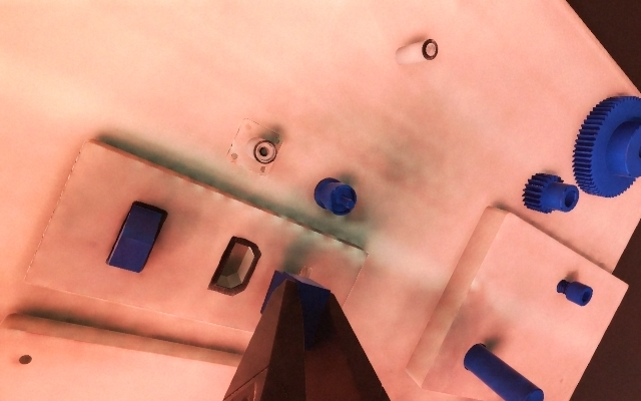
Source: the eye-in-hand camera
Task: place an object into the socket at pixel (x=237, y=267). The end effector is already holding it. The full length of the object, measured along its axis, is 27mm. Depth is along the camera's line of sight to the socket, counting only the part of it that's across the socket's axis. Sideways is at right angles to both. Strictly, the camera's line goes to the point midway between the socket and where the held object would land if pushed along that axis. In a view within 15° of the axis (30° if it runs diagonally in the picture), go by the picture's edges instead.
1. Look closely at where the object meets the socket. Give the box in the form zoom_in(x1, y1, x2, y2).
zoom_in(190, 190, 370, 370)
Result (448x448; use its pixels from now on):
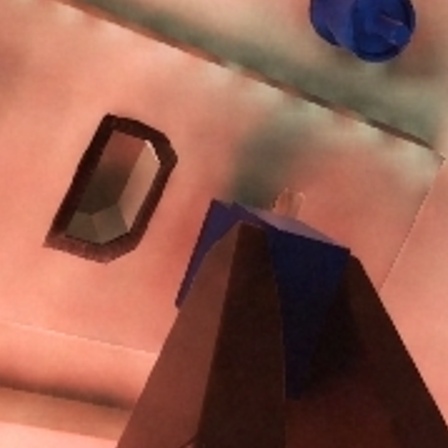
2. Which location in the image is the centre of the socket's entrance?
[117, 192]
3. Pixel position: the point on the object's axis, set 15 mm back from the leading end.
[254, 287]
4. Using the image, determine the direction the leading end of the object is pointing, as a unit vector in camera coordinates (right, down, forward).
[-0.46, -0.05, 0.88]
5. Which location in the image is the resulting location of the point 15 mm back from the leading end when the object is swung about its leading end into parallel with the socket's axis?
[246, 305]
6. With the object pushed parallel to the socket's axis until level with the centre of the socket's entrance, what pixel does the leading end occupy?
[208, 242]
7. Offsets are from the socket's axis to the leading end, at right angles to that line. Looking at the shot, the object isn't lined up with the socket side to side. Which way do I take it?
Left
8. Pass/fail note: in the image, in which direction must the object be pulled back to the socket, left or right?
Left
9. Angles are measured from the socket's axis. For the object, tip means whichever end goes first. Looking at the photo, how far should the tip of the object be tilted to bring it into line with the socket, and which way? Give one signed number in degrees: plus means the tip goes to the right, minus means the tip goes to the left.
8.5°
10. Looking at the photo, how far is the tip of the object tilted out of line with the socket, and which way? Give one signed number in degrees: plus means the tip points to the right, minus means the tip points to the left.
-8.5°
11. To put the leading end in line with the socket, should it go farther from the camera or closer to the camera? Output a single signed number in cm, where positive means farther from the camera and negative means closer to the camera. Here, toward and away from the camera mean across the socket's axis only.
-1.61
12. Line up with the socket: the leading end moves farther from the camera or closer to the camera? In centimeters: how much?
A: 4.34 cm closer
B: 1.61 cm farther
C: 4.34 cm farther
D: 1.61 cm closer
D
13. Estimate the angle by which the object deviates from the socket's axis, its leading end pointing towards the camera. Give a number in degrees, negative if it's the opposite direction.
-7.2
